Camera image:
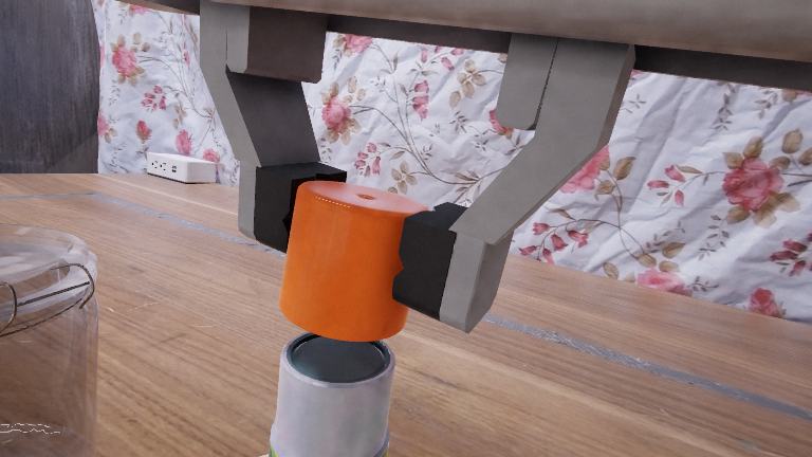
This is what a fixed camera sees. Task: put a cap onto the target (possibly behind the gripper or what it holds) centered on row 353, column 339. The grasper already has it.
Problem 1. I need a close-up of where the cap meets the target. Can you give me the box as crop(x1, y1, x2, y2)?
crop(220, 147, 530, 457)
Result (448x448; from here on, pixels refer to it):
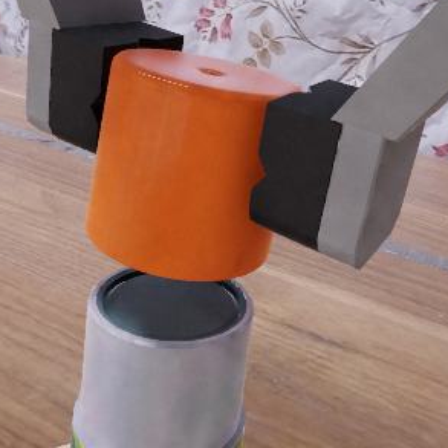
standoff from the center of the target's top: 10.4 mm
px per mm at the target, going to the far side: 3.5
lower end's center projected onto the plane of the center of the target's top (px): (172, 298)
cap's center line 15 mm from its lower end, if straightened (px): (189, 132)
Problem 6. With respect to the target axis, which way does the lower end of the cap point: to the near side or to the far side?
far side
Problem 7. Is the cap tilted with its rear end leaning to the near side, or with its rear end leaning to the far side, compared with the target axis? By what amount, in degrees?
2 degrees to the near side
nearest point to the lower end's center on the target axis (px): (180, 232)
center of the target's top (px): (173, 297)
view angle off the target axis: 61 degrees
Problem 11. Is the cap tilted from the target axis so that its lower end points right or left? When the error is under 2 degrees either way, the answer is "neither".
left
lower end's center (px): (179, 232)
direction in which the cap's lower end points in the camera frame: [-0.22, 0.95, 0.22]
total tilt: 5 degrees
